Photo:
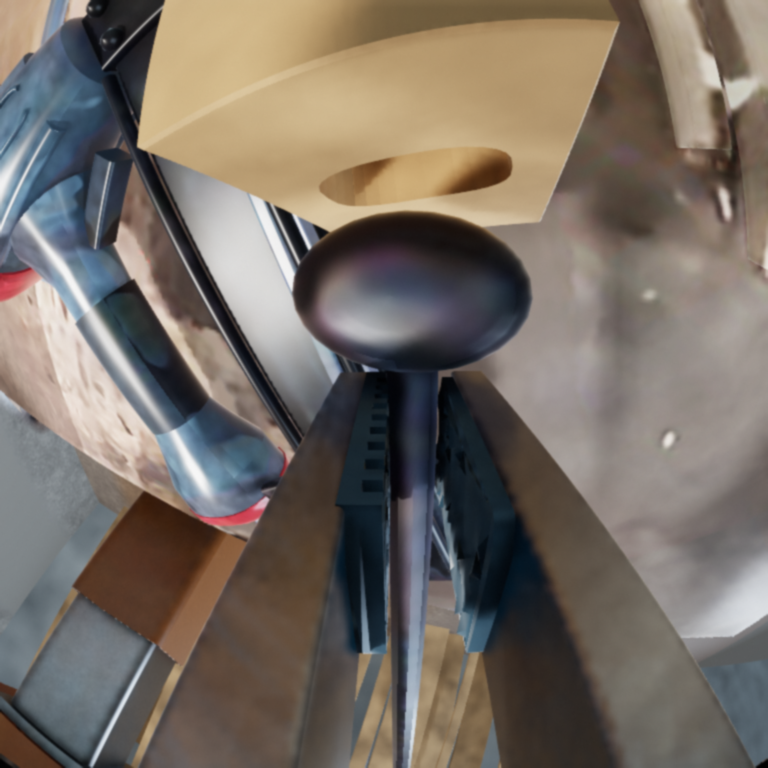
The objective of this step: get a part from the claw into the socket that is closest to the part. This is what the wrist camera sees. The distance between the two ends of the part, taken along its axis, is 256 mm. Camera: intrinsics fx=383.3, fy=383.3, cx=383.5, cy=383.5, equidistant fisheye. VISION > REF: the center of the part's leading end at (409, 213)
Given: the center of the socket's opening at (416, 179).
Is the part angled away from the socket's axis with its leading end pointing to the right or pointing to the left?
Right
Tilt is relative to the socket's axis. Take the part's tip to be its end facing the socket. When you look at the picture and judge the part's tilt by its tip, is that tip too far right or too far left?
The tip is too far right.
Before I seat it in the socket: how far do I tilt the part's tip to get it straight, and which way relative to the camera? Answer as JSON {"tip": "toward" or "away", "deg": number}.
{"tip": "away", "deg": 9}
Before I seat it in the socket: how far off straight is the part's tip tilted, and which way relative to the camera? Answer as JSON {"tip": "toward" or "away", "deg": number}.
{"tip": "toward", "deg": 9}
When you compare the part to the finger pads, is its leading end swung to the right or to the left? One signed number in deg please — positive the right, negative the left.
0
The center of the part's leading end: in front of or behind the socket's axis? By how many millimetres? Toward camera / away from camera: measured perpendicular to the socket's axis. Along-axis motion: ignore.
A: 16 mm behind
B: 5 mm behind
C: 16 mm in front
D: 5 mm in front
C
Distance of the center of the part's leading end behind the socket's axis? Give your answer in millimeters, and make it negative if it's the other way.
-16
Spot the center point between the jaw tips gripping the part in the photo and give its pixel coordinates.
(411, 431)
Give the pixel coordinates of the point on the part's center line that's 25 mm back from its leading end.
(410, 360)
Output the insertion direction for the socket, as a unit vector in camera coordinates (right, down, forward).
[-0.10, -0.99, -0.13]
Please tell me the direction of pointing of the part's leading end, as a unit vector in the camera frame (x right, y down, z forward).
[-0.02, -0.96, -0.29]
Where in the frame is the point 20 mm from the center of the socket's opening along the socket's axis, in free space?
(427, 270)
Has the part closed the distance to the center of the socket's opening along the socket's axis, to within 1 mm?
No
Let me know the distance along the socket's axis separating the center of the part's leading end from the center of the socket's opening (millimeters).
13
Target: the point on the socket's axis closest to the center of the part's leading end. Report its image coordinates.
(423, 234)
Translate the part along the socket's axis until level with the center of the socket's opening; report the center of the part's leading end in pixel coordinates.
(400, 147)
